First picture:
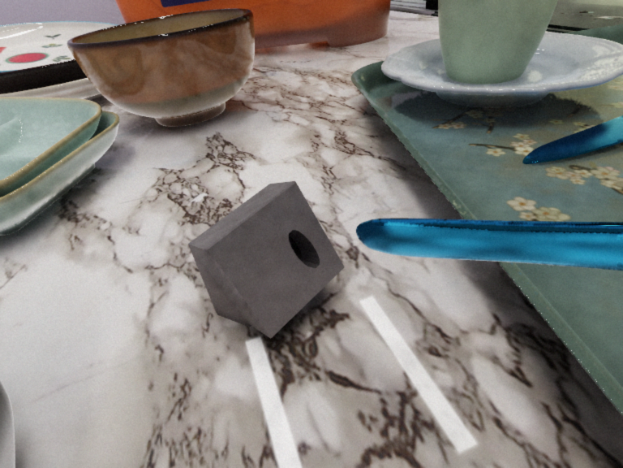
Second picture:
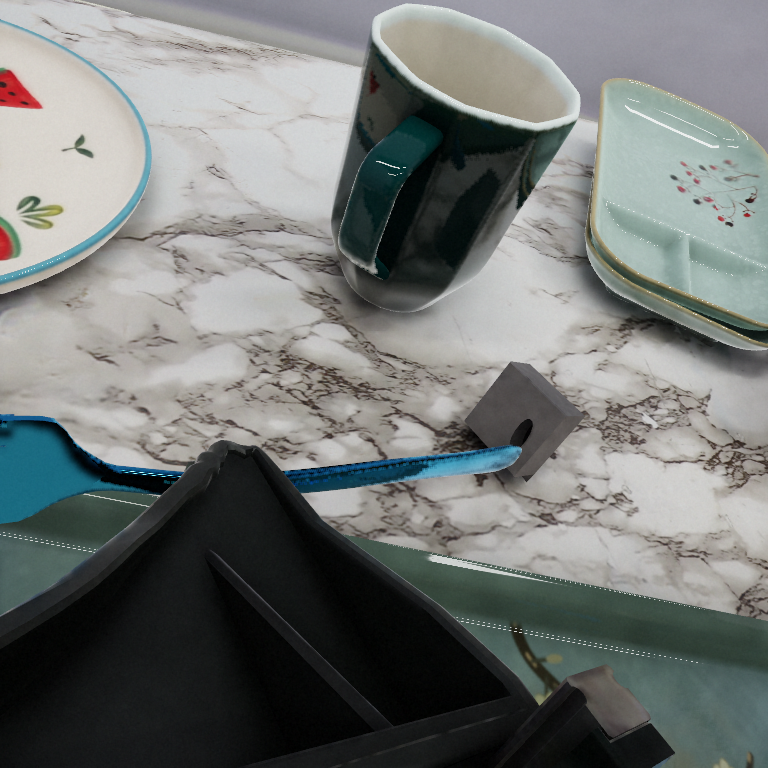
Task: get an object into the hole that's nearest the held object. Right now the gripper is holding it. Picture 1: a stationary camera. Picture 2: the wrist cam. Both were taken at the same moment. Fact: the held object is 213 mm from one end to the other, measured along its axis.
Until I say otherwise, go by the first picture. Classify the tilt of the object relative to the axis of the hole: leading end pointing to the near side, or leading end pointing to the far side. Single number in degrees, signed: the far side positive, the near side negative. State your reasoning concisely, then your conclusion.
If it were straight, the object would be seen about 41° from end-on
It's seen about 41° from end-on
Its tail end leans 41 - 41 = 0°
=> 0

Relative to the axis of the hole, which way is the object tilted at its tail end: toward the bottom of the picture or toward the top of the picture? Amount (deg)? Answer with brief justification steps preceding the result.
Leading end at (359, 236)
50 mm back along its center line: (562, 256)
If it were straight, that would be at (561, 258)
The difference has a component of 2.1 px toward the top of the picture
At about 6.16 px/mm, that's 2.1 / 6.16 = 0.3 mm
Its tail end leans asin(0.3 / 50) = 0° that way
=> 0°

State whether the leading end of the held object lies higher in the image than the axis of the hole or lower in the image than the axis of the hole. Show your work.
Leading end at (359, 236), hole at (304, 249)
Gap along the axis ≈ 15.0 mm
Pushed straight in, it lands at (328, 232)
Its miss has a component of 20.5 px toward the top of the picture
Scale that way ≈ 3.27 px/mm
Offset = 20.5 / 3.27 = 6.3 mm
=> higher

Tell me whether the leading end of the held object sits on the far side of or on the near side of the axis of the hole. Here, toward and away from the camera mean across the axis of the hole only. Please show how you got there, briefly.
The first picture: leading end at (359, 236), hole at (304, 249)
The second picture: leading end at (517, 456), hole at (520, 434)
Let g be the gap along the axis, d the offset away from the first picture's camera, and s the offset downward in the first picture
s ≈ -6.3 mm
In the first picture it looks 14.3 mm out along the axis: 0.54 g + 0.84 d + 0.05 s = 14.3
In the second picture it looks 7.8 mm across the axis (down is positive): 1.0 d = 7.8
Solving: g = 14.9 mm, d = 7.8 mm
=> far side
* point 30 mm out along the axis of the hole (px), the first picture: (372, 263)
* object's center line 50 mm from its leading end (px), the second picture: (439, 464)
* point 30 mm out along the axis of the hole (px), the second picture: (480, 436)
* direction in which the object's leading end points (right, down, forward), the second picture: [0.64, 0.03, 0.76]
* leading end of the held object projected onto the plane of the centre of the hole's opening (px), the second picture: (536, 454)

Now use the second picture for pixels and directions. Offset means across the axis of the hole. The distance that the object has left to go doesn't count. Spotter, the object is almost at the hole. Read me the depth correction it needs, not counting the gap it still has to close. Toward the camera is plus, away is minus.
-6.0 mm

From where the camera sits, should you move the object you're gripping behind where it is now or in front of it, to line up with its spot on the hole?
Behind
